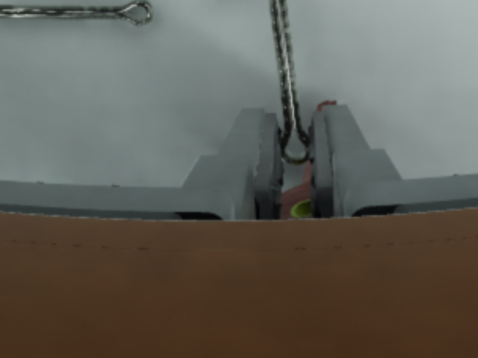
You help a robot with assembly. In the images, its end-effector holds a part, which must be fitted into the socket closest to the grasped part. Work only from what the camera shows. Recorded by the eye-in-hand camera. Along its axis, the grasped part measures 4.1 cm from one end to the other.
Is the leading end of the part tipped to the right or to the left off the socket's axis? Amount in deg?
9° left
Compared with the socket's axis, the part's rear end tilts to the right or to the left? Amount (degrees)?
9° right
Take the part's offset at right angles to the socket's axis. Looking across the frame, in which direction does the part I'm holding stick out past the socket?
To the left.
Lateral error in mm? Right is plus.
-1.4 mm
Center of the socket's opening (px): (319, 205)
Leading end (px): (298, 164)
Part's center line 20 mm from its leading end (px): (285, 61)
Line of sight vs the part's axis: 70°
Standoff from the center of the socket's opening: 10.1 mm
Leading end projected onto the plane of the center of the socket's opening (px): (313, 211)
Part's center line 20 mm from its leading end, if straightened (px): (267, 64)
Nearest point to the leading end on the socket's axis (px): (304, 158)
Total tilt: 9°
